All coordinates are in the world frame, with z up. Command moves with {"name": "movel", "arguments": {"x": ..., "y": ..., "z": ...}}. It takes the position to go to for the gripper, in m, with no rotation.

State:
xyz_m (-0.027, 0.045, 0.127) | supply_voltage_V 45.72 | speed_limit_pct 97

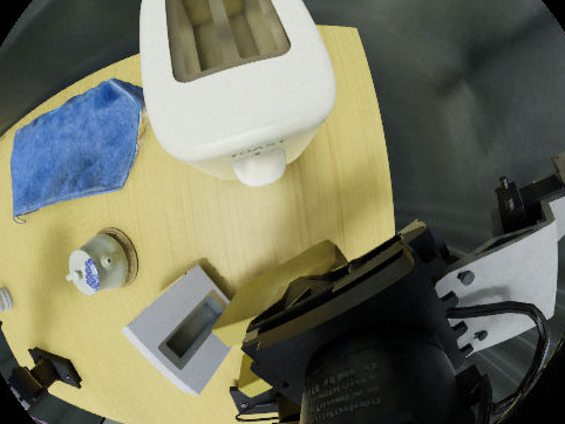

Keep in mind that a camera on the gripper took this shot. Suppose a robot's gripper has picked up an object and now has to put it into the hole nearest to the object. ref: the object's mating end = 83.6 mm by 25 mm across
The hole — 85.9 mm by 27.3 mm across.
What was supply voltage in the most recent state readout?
45.72 V
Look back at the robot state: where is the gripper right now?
(-0.027, 0.045, 0.127)
